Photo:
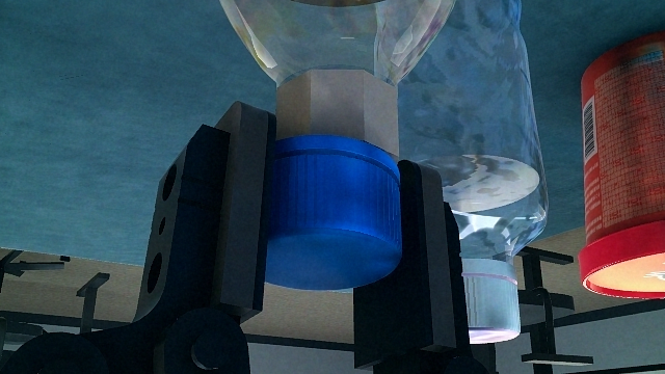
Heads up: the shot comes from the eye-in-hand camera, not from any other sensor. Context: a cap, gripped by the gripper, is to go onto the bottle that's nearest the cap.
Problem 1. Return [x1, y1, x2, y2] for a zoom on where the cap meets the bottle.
[220, 104, 490, 374]
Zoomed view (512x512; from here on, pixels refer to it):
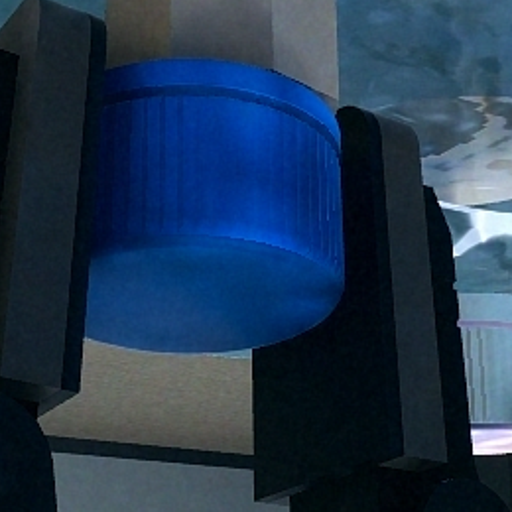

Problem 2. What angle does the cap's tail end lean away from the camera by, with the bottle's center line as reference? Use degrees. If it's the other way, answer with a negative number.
-8

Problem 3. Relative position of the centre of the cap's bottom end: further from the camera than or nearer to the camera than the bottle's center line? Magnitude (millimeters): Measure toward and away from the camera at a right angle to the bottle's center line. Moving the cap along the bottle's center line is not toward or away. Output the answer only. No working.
0.3 mm nearer

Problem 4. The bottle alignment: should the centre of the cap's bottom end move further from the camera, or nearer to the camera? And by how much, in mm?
0.3 mm further

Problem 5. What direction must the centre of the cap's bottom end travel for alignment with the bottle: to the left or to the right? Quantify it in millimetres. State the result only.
3.1 mm right

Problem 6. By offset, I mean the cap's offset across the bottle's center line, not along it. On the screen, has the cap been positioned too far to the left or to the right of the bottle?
It has been positioned too far to the left.

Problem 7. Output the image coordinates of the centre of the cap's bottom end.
[188, 140]

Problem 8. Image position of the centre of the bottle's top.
[219, 119]

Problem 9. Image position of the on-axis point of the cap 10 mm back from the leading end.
[187, 229]

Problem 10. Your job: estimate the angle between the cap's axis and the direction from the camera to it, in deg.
60

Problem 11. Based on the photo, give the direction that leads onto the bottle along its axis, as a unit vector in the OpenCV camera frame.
[0.01, -0.93, 0.37]

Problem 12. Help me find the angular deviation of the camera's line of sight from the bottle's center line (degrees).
67

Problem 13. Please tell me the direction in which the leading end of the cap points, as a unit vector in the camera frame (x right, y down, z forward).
[0.00, -0.87, 0.49]

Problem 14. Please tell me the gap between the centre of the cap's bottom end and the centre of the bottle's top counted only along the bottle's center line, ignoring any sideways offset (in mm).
2.5

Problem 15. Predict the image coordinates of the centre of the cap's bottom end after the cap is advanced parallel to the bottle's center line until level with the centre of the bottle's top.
[188, 117]

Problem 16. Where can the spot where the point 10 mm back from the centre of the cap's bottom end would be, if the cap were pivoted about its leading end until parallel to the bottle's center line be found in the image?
[187, 234]

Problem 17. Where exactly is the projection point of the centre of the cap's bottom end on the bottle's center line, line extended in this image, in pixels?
[219, 141]
